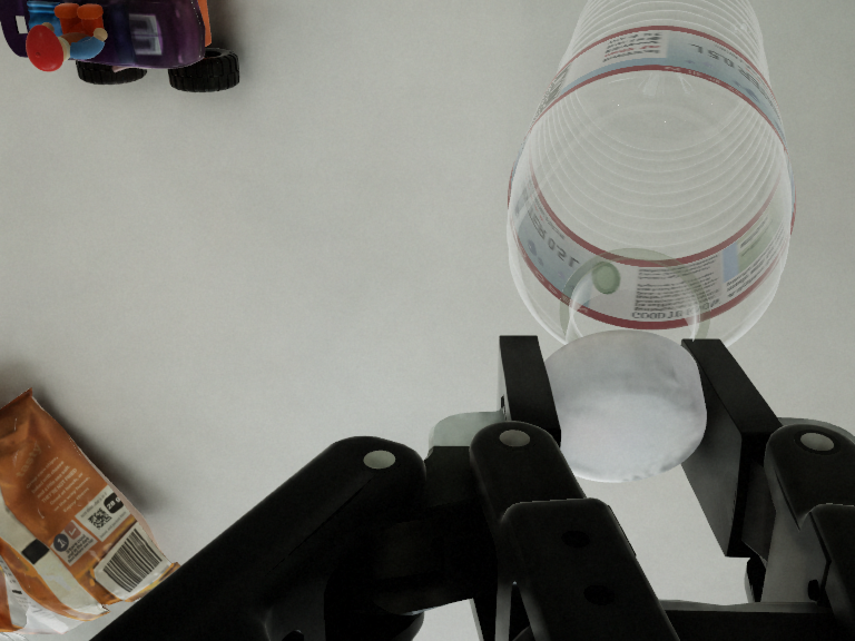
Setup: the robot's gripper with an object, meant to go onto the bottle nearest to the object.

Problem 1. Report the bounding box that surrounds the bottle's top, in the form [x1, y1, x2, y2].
[565, 289, 694, 396]
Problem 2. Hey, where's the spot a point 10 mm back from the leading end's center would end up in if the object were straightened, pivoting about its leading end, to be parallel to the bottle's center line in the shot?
(608, 418)
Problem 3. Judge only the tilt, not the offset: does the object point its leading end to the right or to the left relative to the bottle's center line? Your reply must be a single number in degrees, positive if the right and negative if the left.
-14
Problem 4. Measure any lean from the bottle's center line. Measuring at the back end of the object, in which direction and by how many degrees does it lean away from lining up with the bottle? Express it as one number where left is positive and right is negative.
-14°
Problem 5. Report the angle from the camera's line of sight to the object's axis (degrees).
50°
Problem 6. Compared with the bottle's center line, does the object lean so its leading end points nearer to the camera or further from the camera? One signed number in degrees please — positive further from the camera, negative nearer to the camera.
-14
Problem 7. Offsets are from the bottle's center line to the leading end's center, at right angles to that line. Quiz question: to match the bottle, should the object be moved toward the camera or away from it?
Toward it
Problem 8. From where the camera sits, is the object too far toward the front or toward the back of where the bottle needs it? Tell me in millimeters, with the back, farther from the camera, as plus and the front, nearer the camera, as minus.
+3.4 mm
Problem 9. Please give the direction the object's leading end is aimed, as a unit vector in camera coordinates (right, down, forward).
[0.03, -0.71, 0.70]
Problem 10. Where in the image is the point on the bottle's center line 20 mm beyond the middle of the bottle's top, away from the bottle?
(617, 410)
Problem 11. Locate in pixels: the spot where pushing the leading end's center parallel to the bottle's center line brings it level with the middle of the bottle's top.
(619, 359)
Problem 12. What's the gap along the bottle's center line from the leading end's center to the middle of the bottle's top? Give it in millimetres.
8.2 mm
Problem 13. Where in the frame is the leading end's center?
(614, 384)
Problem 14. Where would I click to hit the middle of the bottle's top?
(628, 344)
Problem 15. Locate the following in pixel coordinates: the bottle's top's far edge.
(619, 395)
